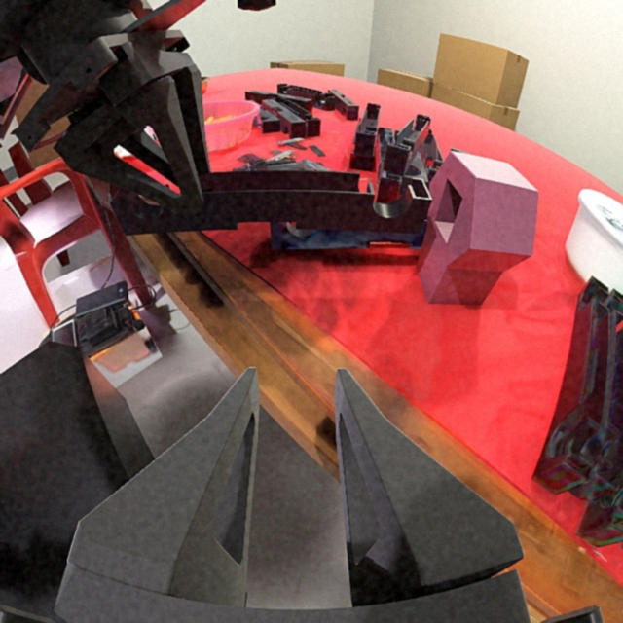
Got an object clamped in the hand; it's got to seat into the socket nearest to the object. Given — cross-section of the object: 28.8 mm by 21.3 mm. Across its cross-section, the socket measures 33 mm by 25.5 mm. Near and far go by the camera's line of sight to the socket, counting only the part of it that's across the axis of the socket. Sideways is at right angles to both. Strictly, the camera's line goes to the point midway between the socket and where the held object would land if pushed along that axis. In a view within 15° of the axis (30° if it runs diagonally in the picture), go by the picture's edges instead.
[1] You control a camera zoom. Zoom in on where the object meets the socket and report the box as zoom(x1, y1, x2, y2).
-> zoom(210, 60, 510, 360)
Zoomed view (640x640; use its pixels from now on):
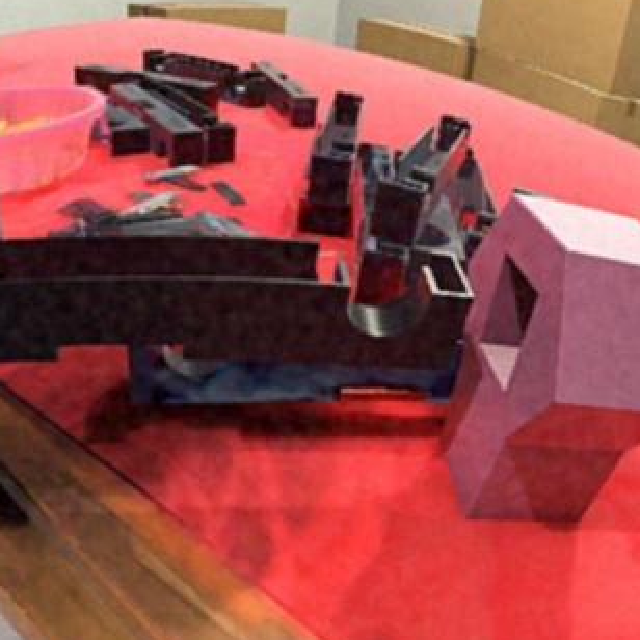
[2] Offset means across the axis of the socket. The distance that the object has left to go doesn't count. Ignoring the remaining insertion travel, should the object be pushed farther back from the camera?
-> No.
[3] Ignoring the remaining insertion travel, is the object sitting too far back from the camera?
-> Yes.
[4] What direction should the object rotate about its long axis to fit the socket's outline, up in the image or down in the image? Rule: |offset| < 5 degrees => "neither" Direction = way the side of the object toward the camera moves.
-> Up
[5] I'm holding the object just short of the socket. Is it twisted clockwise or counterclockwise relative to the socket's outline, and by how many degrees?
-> Clockwise, 9 degrees.
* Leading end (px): (450, 312)
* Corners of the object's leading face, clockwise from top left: (454, 253), (474, 297), (445, 371), (429, 325)
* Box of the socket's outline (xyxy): [478, 251, 538, 391]
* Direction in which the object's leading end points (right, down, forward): [1.00, 0.01, 0.05]
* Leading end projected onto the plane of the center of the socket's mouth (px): (493, 317)
